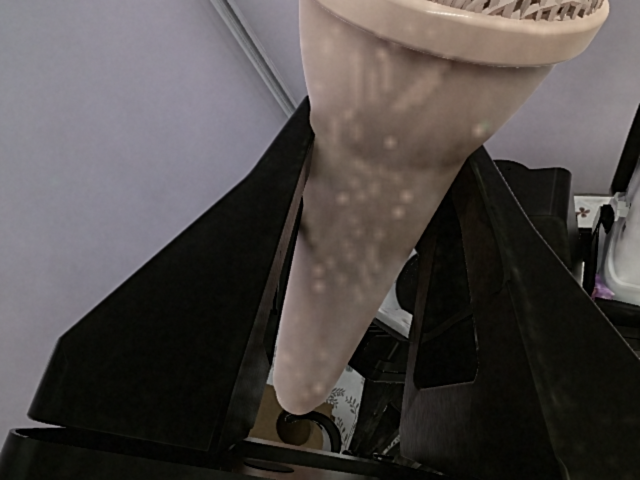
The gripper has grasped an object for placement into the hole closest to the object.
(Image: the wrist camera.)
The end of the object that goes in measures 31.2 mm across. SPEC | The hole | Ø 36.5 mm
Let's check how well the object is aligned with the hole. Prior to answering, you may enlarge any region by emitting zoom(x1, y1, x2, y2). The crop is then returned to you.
zoom(190, 250, 420, 480)
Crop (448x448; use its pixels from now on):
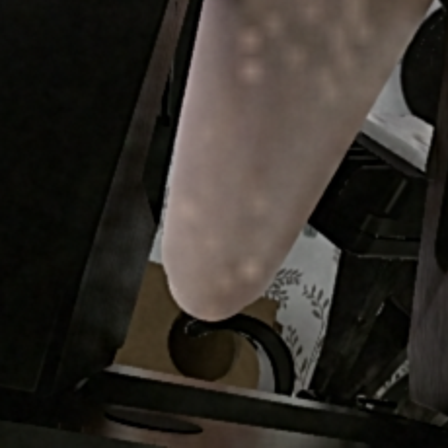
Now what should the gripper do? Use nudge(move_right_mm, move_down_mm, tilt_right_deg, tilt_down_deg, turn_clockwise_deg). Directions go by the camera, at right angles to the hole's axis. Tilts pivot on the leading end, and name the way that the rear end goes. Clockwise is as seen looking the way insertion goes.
nudge(17.2, -9.3, 0, 6, 0)
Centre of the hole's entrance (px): (205, 341)
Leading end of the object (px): (211, 275)
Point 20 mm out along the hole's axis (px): (209, 335)
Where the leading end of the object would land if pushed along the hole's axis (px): (168, 361)
